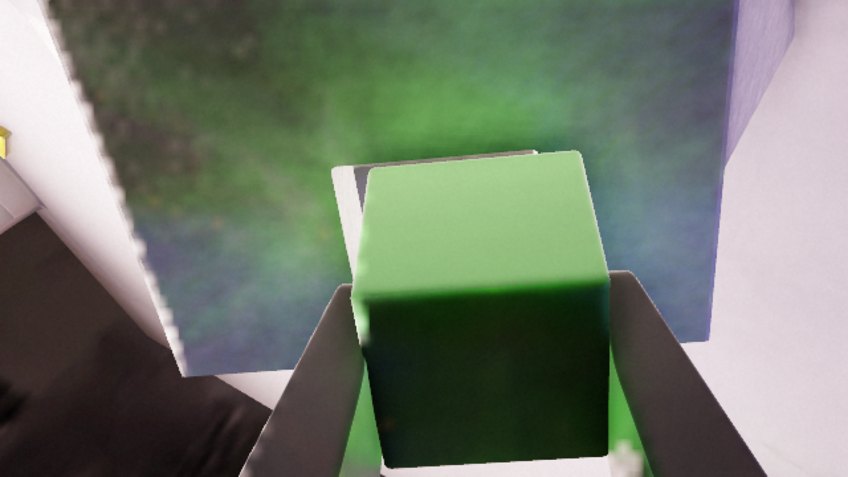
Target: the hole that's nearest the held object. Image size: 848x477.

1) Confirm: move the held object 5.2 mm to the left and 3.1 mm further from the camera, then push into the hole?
No. Tilt the held object's rear end 2 degrees further from the camera, pivoting on its leading end. Then make that move, and slide it straight in.
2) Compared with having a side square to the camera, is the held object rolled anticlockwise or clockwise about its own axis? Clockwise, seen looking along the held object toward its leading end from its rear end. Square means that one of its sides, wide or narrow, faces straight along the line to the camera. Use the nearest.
Anticlockwise
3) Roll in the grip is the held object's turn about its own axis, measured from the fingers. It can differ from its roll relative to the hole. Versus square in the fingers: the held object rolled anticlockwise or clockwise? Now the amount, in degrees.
Anticlockwise, 2 degrees
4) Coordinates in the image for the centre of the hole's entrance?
x=443, y=241
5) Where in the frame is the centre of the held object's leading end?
x=481, y=243
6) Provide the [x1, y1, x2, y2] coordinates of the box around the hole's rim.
[329, 149, 546, 320]
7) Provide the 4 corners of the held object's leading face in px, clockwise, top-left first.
x=367, y=165, x=580, y=147, x=584, y=313, x=395, y=326
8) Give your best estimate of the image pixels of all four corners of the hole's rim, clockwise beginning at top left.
x=329, y=167, x=538, y=149, x=546, y=307, x=362, y=320
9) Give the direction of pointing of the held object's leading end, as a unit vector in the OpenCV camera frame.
[0.02, -0.57, 0.82]
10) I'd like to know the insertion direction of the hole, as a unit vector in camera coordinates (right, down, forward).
[0.02, -0.60, 0.80]
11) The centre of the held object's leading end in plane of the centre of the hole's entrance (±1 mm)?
No
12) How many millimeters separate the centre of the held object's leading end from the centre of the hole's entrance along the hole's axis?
4.6 mm
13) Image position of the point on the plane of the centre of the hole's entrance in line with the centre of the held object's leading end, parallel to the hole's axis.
x=480, y=223
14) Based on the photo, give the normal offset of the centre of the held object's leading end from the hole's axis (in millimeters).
6.0 mm
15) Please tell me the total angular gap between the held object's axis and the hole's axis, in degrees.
2 degrees
